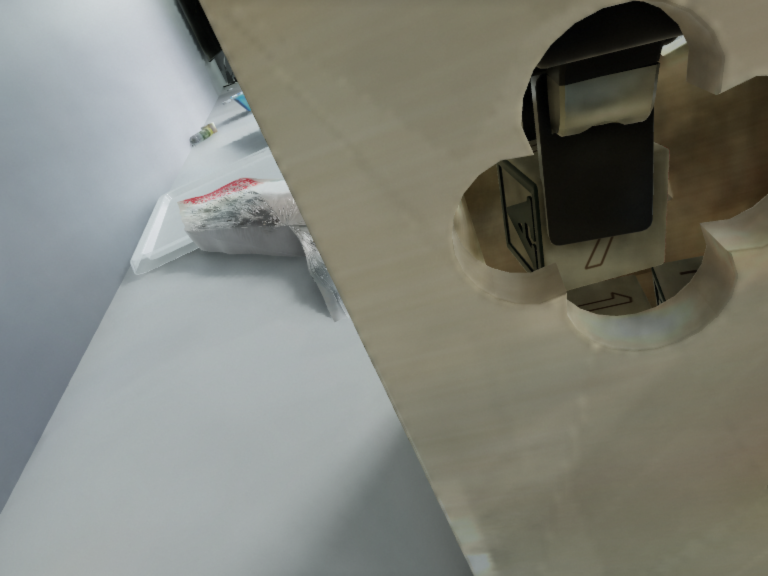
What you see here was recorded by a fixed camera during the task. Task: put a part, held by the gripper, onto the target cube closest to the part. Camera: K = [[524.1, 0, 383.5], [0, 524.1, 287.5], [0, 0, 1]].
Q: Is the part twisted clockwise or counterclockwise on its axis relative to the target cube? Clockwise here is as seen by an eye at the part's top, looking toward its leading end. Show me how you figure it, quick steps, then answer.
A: Across its leading end, its midline runs from [523, 271] to [634, 240]
Matched to the target cube, that would run from [520, 263] to [640, 247]
So it's rolled about 16° counterclockwise
Answer: Counterclockwise
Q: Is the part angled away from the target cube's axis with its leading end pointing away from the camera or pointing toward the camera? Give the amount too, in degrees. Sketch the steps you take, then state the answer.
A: Leading end at [579, 255]
10 mm back along its center line: [577, 222]
If it were straight, that would be at [571, 223]
The difference has a component of 0.4 px toward the camera
At about 1.68 px/mm, that's 0.4 / 1.68 = 0.2 mm
Its top leans asin(0.2 / 10) = 1° that way, so its leading end points away from the camera
Answer: Away, 1°
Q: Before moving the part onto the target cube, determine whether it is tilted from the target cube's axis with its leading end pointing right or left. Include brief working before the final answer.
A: Leading end at [579, 255]
10 mm back along its center line: [577, 222]
If it were straight, that would be at [571, 223]
The difference has a component of 5.5 px right
At about 4.09 px/mm, that's 5.5 / 4.09 = 1.3 mm
Its top leans asin(1.3 / 10) = 7° that way, so its leading end points left
Answer: Left
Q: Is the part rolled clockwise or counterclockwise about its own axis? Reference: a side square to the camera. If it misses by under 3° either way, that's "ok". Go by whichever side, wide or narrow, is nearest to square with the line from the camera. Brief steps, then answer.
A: Across its leading end, its midline runs from [523, 271] to [634, 240]
Square to the camera, that would run from [520, 259] to [642, 251]
So it's rolled about 24° counterclockwise
Answer: Counterclockwise
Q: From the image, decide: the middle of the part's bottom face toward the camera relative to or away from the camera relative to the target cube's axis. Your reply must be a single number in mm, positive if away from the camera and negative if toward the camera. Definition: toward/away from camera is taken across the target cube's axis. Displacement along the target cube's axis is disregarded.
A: 0.2
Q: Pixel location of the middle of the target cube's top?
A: [592, 311]
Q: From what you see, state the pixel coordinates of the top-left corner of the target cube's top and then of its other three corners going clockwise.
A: [534, 294], [635, 271], [666, 331], [544, 354]
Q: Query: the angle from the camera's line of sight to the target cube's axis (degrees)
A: 55°
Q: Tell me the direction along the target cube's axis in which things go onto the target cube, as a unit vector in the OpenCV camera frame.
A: [0.36, 0.82, 0.44]
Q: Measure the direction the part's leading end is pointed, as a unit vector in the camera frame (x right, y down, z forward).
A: [0.23, 0.83, 0.51]
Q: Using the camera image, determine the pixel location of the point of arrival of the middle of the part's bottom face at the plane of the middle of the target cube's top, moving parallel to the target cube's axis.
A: [591, 311]
